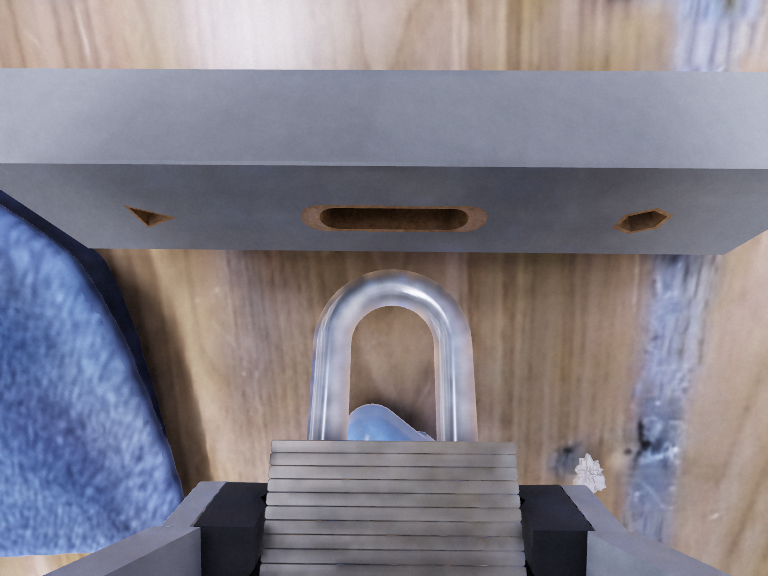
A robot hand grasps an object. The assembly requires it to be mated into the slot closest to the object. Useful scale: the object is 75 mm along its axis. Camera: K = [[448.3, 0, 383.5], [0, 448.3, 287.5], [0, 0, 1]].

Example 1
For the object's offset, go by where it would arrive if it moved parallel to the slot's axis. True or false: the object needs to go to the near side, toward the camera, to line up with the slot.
False
